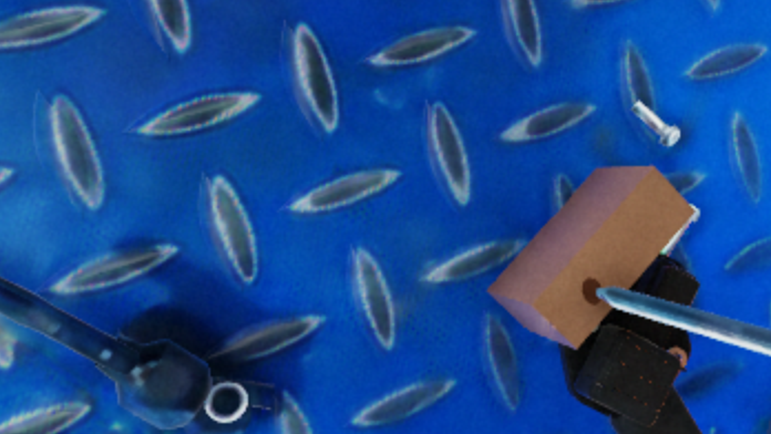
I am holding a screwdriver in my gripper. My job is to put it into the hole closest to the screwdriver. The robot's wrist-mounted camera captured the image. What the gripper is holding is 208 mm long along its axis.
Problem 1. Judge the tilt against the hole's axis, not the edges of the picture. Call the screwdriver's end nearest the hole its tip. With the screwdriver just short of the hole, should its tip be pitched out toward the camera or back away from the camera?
Back away from the camera
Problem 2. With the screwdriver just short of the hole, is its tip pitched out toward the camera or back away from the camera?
Out toward the camera
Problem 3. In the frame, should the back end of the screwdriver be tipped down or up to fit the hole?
up
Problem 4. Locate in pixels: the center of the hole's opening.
[592, 291]
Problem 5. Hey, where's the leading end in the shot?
[599, 292]
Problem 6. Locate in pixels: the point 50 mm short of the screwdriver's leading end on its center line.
[710, 331]
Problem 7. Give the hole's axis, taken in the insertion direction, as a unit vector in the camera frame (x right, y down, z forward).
[-0.36, -0.08, 0.93]
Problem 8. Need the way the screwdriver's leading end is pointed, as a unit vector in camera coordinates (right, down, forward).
[-0.45, -0.15, 0.88]
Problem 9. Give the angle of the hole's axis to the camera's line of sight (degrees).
23 degrees
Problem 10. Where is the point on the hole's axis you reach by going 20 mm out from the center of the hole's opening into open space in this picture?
[623, 299]
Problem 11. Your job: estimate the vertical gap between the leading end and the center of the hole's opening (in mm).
5 mm
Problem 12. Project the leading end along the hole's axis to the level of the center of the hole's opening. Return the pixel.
[592, 290]
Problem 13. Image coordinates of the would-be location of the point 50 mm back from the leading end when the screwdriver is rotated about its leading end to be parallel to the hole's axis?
[690, 314]
